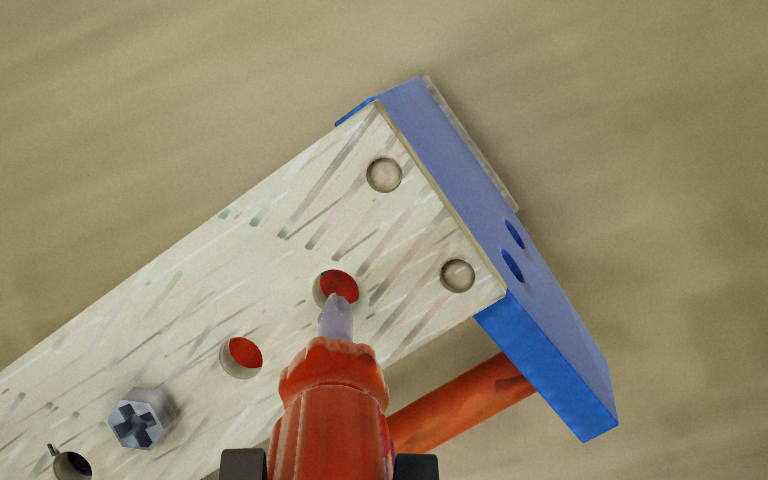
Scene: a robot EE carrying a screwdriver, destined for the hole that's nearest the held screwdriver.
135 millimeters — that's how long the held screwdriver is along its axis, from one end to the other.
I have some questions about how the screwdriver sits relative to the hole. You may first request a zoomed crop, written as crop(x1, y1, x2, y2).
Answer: crop(300, 250, 430, 380)
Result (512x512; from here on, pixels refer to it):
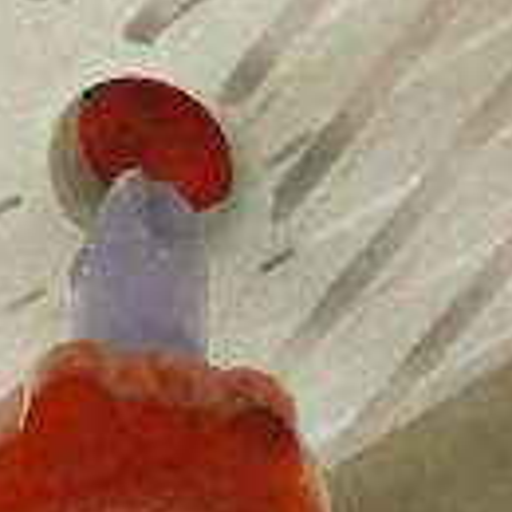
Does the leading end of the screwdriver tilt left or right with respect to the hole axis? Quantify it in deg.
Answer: 13.4 deg left
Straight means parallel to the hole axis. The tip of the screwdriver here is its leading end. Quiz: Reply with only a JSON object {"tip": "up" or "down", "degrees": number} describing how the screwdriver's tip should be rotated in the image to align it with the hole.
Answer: {"tip": "down", "degrees": 1.5}
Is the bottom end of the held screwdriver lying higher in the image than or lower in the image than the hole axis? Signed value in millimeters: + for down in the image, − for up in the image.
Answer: -0.5
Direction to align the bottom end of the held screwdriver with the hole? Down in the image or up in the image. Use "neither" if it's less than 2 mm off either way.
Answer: neither
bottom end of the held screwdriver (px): (140, 197)
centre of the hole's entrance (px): (139, 166)
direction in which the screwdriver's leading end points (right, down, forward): [-0.05, -0.28, 0.96]
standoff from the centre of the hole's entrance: 8.7 mm
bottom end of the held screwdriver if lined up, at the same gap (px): (112, 202)
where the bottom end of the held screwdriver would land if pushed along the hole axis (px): (166, 161)
